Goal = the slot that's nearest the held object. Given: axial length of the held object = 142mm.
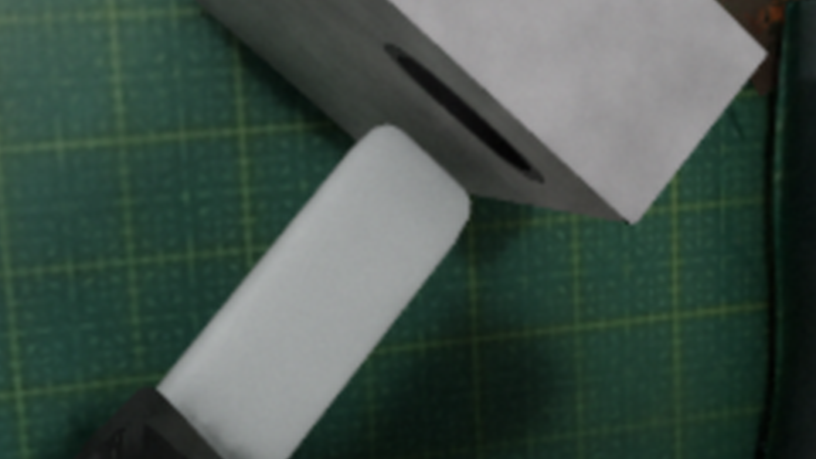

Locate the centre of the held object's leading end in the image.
(432, 159)

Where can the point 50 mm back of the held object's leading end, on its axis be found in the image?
(240, 401)

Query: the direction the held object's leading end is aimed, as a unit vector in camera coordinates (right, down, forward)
[0.63, -0.77, 0.12]

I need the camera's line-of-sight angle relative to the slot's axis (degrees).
74°

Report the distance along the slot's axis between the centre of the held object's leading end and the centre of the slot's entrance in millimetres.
4.8 mm

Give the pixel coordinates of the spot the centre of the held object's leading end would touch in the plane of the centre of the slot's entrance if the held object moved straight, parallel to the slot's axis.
(450, 136)

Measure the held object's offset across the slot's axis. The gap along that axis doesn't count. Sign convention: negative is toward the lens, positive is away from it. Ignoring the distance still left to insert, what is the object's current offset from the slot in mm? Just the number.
15.2

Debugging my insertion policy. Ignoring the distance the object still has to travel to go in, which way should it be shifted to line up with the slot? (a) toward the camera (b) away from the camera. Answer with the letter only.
a

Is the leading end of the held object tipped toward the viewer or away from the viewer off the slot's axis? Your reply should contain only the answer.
away

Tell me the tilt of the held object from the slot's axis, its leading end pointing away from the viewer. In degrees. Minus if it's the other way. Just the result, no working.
4
